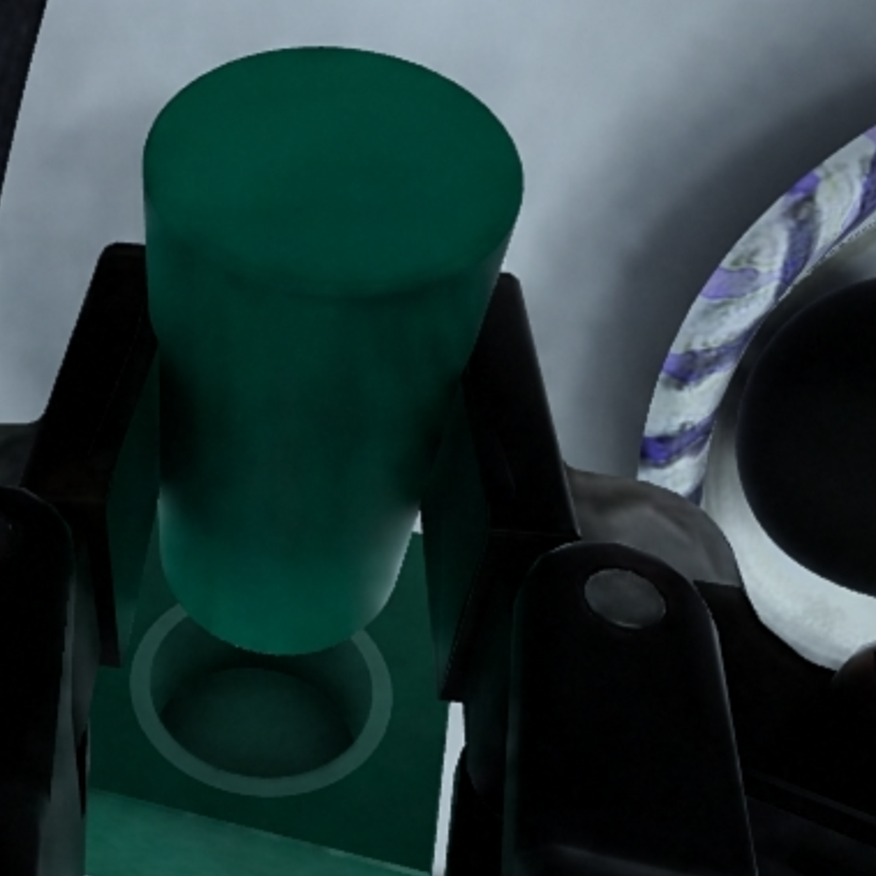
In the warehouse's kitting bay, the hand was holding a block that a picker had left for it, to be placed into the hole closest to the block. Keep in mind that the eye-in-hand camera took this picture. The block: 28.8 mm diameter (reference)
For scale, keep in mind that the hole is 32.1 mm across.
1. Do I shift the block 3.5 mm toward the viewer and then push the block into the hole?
Not yet. That move goes the wrong way. Swing the block's rear end 14° away from the viewer, pivoting on its leading end. Move the block 3.5 mm away from the viewer. Then slide it straight in.

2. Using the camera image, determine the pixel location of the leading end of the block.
(278, 548)

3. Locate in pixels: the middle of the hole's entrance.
(261, 680)

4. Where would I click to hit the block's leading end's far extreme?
(290, 453)

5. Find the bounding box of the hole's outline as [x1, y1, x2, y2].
[149, 597, 372, 777]

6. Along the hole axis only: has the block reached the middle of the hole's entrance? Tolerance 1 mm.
No

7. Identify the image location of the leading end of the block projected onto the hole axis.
(278, 528)

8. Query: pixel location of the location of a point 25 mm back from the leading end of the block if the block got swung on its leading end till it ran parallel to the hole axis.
(298, 381)

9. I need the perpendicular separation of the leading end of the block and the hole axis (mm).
3.5
